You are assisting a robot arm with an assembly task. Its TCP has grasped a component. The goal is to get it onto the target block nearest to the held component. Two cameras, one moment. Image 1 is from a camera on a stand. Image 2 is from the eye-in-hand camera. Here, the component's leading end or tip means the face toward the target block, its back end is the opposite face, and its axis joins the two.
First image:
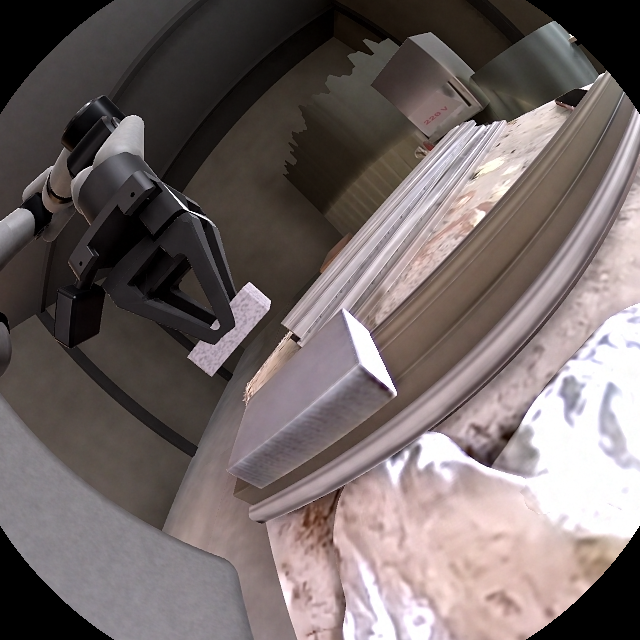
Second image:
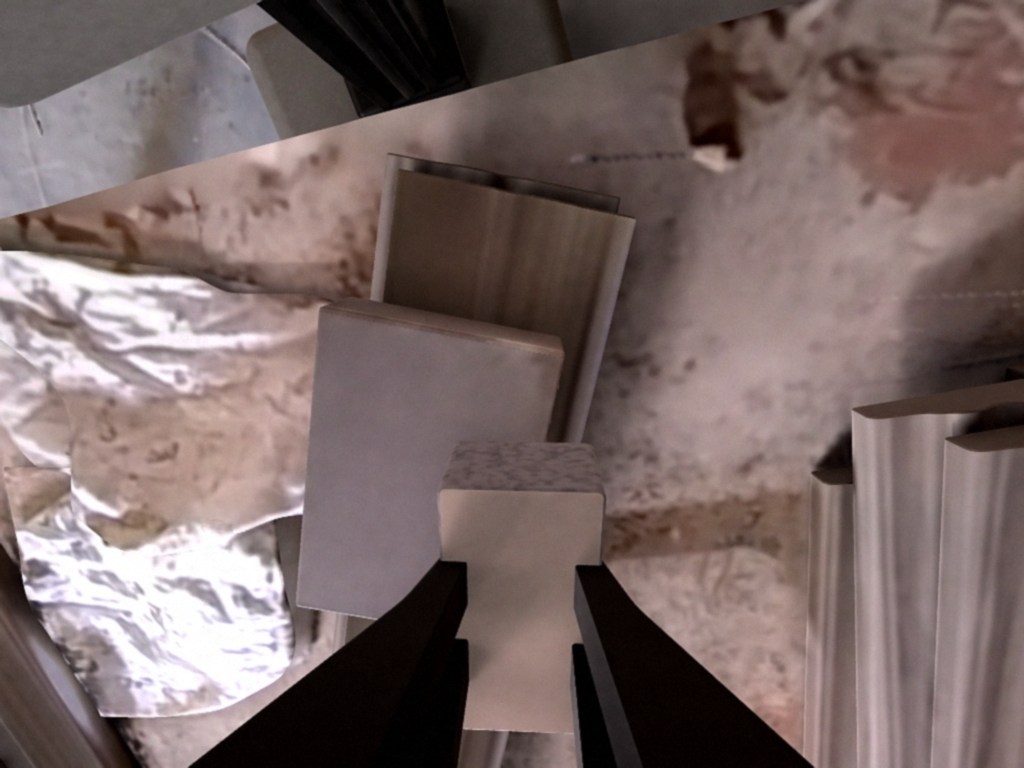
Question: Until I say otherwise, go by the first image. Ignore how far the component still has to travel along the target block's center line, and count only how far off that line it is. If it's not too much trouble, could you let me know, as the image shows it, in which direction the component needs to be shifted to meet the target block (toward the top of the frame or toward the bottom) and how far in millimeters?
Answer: Toward the bottom of the frame, 8 mm
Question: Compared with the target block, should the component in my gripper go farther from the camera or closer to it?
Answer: It should go closer to the camera.
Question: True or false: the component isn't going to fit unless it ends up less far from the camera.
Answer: True
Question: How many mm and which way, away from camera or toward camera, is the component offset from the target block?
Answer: 31 mm away from the camera.
